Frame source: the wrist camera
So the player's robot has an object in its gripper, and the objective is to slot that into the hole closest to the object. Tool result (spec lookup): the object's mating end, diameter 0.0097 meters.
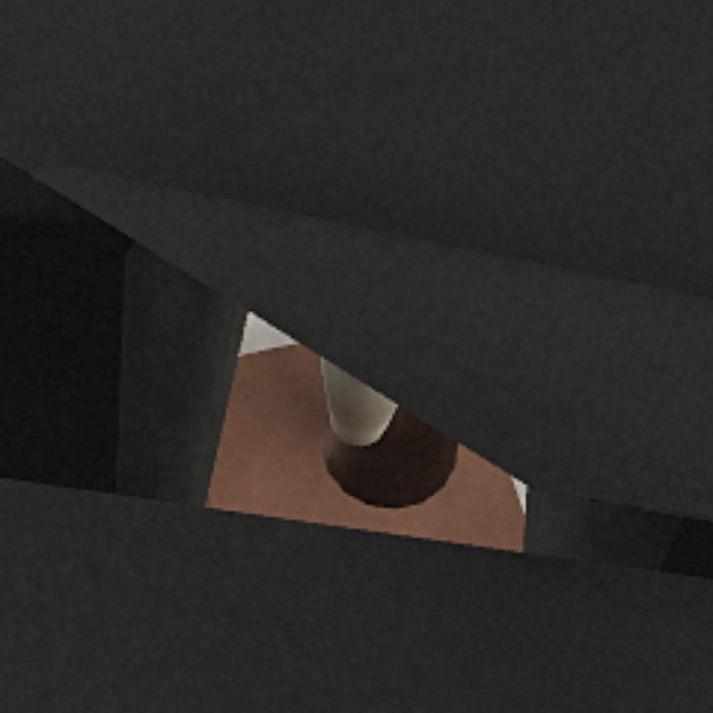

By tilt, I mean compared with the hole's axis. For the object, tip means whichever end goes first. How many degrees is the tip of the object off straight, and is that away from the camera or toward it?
5°, toward the camera
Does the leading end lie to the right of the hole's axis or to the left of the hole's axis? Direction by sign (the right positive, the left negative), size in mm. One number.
-3.3
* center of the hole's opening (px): (389, 444)
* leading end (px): (358, 422)
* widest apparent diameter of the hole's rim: 138 px
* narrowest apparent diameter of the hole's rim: 124 px
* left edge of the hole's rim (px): (321, 433)
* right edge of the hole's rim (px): (457, 456)
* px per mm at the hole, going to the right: 10.6
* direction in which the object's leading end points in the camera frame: [-0.11, 0.73, 0.67]
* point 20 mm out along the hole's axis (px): (409, 335)
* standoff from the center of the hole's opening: 3.2 mm
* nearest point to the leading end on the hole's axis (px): (392, 428)
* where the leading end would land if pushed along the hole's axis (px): (355, 438)
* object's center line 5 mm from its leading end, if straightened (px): (362, 395)
